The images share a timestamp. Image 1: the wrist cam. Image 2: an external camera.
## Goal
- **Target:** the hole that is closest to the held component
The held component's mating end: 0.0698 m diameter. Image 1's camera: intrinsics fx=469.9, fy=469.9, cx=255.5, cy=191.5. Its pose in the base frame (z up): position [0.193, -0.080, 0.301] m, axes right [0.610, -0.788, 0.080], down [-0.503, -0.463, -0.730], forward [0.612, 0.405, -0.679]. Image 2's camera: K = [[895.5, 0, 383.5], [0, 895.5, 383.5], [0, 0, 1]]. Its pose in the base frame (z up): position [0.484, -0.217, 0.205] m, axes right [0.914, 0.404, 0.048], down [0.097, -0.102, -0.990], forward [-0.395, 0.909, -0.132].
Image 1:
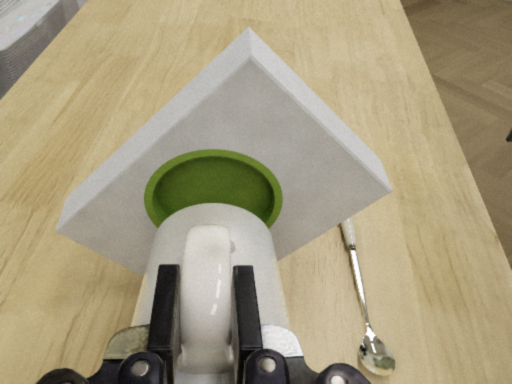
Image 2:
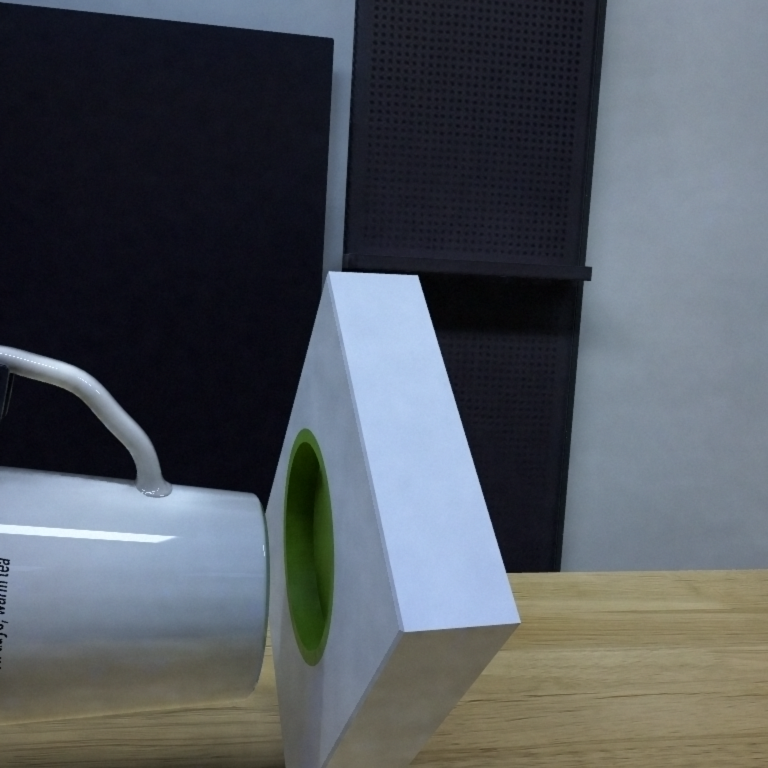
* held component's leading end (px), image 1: (213, 245)
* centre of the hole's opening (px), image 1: (214, 203)
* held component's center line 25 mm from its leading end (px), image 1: (212, 279)
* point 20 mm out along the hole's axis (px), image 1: (213, 229)
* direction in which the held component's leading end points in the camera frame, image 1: [-0.05, -0.63, 0.77]
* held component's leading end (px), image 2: (252, 594)
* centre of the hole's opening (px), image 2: (305, 544)
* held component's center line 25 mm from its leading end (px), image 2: (177, 593)
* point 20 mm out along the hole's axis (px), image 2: (247, 547)
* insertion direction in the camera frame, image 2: [0.95, 0.01, 0.30]
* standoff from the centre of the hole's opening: 18 mm
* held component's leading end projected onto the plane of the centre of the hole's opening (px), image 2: (304, 590)
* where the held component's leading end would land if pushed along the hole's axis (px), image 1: (214, 222)

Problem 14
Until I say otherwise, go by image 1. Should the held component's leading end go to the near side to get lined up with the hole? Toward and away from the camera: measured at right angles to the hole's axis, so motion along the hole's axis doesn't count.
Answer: yes

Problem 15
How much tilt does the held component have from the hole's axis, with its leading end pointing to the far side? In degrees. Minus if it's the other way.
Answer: 3.9

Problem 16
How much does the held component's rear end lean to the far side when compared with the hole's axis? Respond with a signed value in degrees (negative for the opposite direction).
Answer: -3.9

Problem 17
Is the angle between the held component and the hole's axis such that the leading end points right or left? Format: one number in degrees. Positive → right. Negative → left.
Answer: 0.6

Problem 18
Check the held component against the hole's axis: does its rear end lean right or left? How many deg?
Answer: 0.6 deg left
